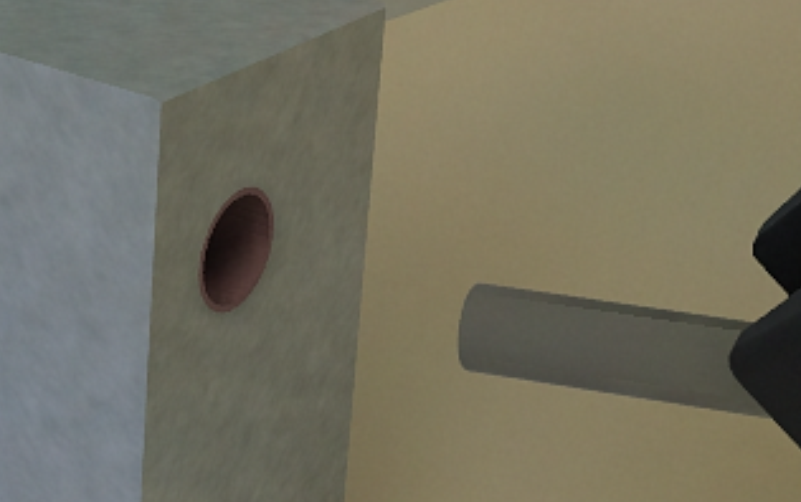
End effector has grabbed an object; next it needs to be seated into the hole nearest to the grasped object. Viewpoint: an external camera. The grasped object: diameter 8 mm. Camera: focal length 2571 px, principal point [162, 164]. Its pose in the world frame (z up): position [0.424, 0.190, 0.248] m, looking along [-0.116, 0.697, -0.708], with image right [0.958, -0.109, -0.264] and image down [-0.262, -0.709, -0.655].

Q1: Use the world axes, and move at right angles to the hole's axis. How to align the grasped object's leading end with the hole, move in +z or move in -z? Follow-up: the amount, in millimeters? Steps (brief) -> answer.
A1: Move down in the image ≈ 0.1 mm, along [-0.55, -0.65, -0.52]
Move away from the camera ≈ -3.3 mm, along [0.34, 0.40, -0.85]
z: 0.1 × -0.52 + -3.3 × -0.85 = 2.8 mm
So: 2.8 mm +z

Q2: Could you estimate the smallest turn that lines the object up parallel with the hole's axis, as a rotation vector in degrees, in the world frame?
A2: [-2, -2, -13]

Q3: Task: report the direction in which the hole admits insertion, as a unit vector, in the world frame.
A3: [-0.77, 0.64, 0.00]

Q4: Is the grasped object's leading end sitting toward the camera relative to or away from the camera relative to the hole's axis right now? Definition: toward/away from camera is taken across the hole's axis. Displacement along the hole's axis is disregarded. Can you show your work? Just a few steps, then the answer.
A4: Leading end at [469, 326], hole at [236, 250]
Gap along the axis ≈ 23.5 mm
Pushed straight in, it lands at [253, 254]
Its miss has a component of 17.4 px away from the camera
Scale that way ≈ 5.34 px/mm
Offset = 17.4 / 5.34 = 3.3 mm
So: Away

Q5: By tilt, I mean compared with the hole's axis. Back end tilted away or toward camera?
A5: away

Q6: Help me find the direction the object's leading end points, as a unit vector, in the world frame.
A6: [-0.89, 0.46, 0.05]

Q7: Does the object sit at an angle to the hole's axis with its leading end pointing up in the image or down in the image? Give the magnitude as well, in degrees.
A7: 10° down

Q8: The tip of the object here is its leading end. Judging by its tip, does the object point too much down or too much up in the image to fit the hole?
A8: down

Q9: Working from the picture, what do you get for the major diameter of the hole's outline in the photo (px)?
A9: 116

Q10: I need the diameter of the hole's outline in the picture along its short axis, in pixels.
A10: 58

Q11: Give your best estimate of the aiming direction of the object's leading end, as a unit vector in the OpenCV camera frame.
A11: [-0.91, -0.12, 0.39]

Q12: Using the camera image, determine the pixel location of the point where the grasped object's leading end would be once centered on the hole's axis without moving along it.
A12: [454, 322]

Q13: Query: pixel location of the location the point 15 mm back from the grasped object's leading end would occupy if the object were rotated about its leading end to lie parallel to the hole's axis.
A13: [620, 376]
